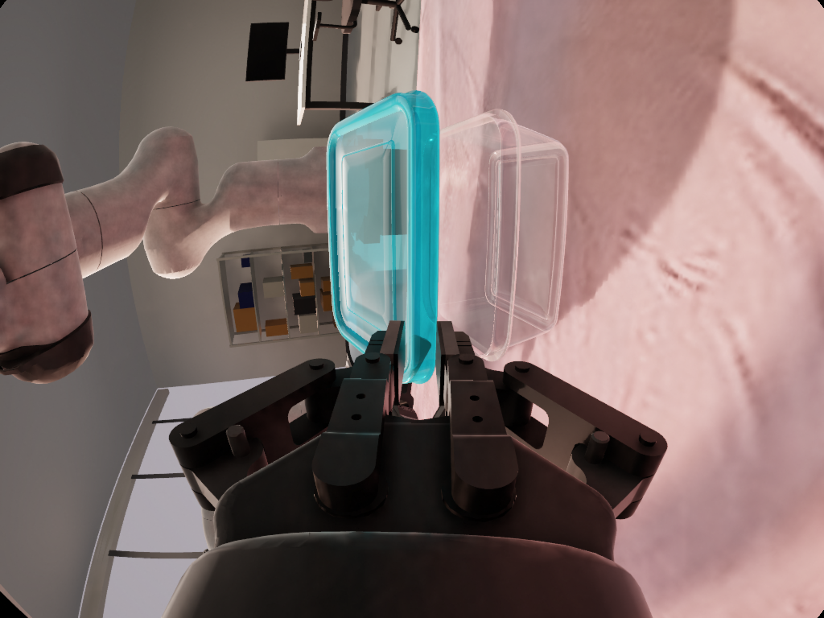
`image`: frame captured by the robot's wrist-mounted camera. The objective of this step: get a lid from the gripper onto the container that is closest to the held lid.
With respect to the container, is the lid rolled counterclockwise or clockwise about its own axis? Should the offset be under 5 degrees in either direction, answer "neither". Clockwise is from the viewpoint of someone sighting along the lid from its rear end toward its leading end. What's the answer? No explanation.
neither
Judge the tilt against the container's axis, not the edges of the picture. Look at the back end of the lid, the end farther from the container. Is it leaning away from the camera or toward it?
Toward it
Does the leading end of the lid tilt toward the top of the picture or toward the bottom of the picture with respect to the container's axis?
Up
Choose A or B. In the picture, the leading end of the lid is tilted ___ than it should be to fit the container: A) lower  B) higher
B
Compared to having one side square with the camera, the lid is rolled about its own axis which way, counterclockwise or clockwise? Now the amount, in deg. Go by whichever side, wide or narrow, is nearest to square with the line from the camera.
7 degrees clockwise
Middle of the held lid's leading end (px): [377, 236]
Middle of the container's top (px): [453, 233]
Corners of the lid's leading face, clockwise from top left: [339, 126], [439, 79], [435, 398], [345, 329]
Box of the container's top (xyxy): [421, 104, 502, 370]
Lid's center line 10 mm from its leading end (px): [361, 238]
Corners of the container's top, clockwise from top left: [422, 136], [502, 104], [491, 370], [421, 314]
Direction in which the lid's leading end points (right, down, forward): [0.84, -0.17, 0.52]
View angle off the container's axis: 63 degrees
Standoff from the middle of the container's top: 47.1 mm
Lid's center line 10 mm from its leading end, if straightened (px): [359, 237]
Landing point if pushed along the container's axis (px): [454, 234]
